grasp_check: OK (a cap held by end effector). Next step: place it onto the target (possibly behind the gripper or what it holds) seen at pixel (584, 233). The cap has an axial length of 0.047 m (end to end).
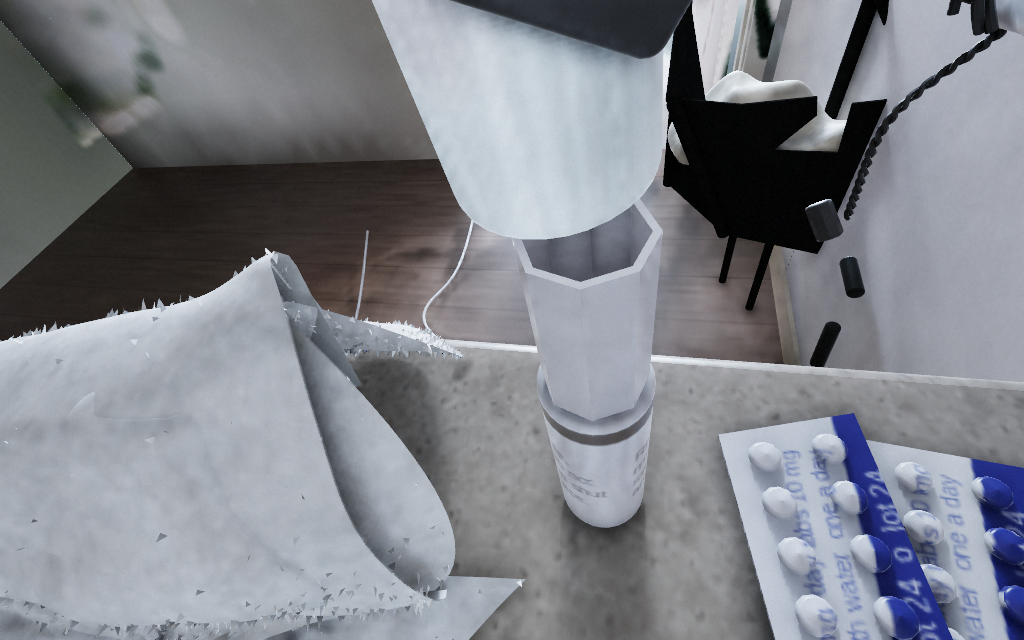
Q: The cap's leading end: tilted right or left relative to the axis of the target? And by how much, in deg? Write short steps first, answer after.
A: Leading end at (555, 173)
10 mm back along its center line: (543, 111)
If it were straight, that would be at (548, 108)
The difference has a component of 5.2 px left
At about 7.7 px/mm, that's 5.2 / 7.7 = 0.7 mm
Its top leans asin(0.7 / 10) = 4° that way, so its leading end points right
=> 4 degrees right

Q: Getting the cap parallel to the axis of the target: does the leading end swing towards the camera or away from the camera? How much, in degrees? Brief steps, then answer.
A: Leading end at (555, 173)
10 mm back along its center line: (543, 111)
If it were straight, that would be at (548, 108)
The difference has a component of 1.6 px towards the camera
At about 3.92 px/mm, that's 1.6 / 3.92 = 0.4 mm
Its top leans asin(0.4 / 10) = 2° that way, so its leading end points away from the camera
=> 2 degrees towards

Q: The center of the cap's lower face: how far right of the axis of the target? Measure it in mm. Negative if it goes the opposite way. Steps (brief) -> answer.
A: Leading end at (555, 173), target at (584, 233)
Gap along the axis ≈ 12.2 mm
Pushed straight on, it lands at (563, 235)
Its miss has a component of 21.6 px left
Scale that way ≈ 6.1 px/mm
Offset = 21.6 / 6.1 = 3.5 mm
=> -3.5

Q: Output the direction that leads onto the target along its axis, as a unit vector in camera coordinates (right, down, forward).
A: [0.17, 0.62, 0.77]

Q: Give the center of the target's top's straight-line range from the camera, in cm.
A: 8.2 cm

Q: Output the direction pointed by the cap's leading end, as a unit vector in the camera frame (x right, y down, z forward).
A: [0.24, 0.58, 0.78]

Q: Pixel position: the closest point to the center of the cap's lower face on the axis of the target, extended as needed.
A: (580, 170)
